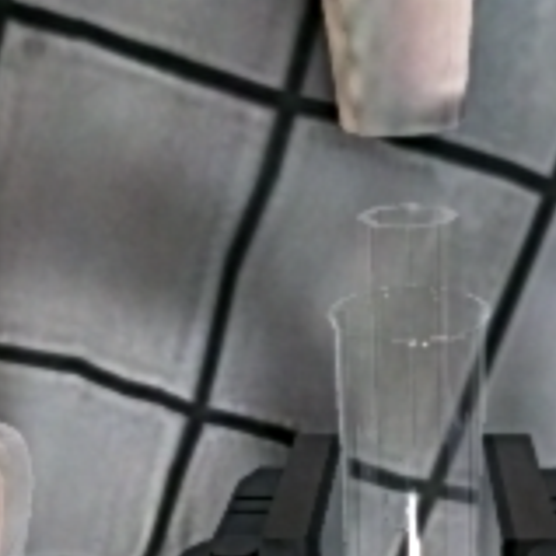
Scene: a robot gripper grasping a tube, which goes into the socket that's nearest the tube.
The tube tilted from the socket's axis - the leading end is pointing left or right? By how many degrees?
1.2 deg right

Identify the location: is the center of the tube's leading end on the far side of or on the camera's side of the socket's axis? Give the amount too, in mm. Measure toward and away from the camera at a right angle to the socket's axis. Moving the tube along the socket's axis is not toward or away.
Can't tell exactly from this view: probably between 5.0 mm to the camera's side and 5.0 mm to the far side. A closer look or another angle would help.

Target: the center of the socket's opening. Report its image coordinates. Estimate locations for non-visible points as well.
[402, 125]

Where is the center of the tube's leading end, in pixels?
[407, 215]

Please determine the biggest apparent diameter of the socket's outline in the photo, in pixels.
109

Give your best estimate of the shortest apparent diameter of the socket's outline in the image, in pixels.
20

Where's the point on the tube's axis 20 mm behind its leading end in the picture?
[410, 365]

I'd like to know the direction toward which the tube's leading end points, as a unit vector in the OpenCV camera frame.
[-0.03, -0.93, -0.36]

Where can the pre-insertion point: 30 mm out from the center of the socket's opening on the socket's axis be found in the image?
[411, 355]

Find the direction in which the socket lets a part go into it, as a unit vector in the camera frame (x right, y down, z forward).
[-0.05, -0.92, -0.38]

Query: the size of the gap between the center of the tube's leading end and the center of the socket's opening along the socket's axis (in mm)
11.3

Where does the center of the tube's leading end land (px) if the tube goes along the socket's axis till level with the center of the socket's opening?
[404, 124]

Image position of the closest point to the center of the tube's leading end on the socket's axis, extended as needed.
[405, 216]
